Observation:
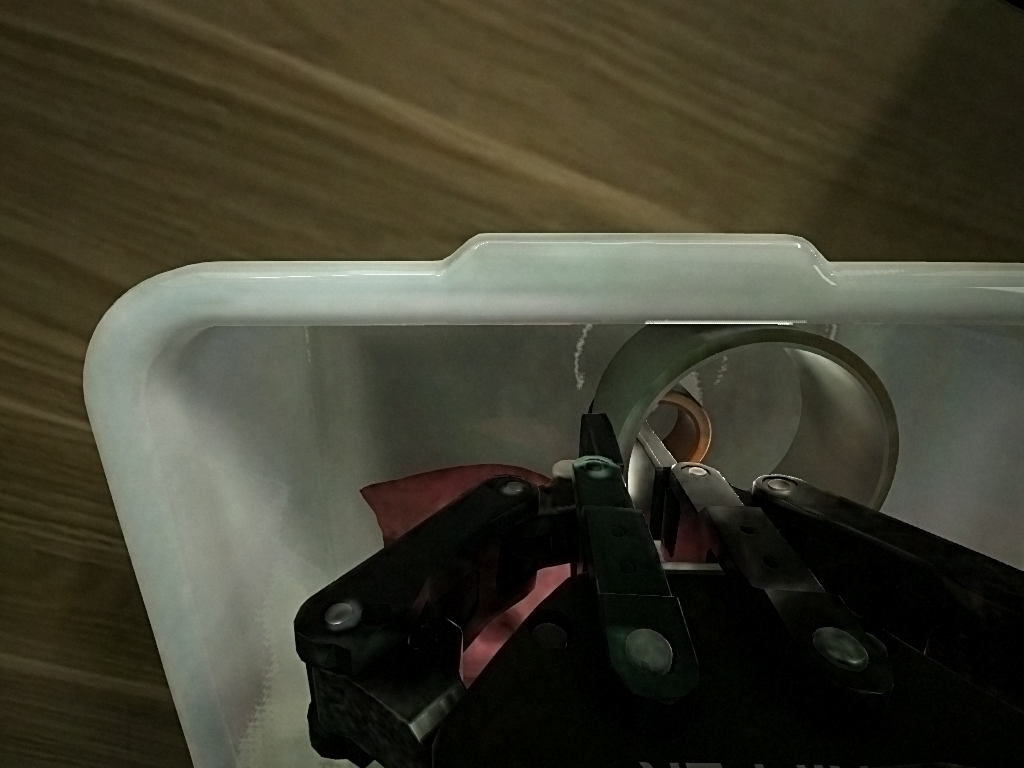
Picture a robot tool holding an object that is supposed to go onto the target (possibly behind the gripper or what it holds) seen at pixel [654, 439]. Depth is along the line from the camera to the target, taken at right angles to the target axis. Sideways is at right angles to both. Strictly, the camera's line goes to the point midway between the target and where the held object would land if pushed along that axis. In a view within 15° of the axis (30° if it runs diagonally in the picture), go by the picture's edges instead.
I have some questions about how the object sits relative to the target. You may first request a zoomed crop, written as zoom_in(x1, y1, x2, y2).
zoom_in(540, 230, 920, 610)
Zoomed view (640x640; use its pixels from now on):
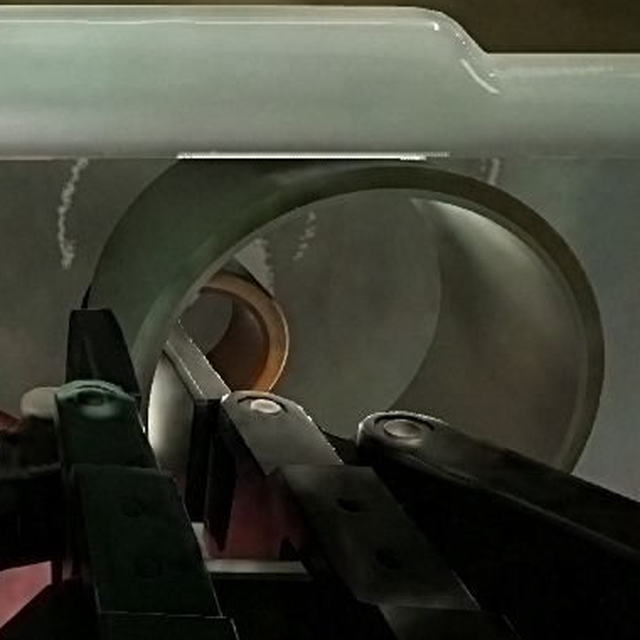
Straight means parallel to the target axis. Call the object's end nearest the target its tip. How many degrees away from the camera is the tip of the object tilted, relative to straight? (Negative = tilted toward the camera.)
3.3°
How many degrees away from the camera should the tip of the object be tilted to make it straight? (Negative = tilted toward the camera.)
-3.3°
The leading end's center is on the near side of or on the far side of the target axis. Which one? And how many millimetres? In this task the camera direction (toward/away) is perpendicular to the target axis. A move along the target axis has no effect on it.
2.5 mm to the near side
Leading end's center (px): (272, 315)
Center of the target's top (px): (192, 352)
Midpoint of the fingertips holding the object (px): (120, 360)
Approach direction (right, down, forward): [-0.02, -0.35, 0.94]
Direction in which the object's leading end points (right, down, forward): [0.01, -0.30, 0.95]
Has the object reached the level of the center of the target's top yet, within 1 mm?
No
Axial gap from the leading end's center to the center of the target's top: 10.2 mm
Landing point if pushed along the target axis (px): (256, 297)
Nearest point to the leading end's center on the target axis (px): (204, 372)
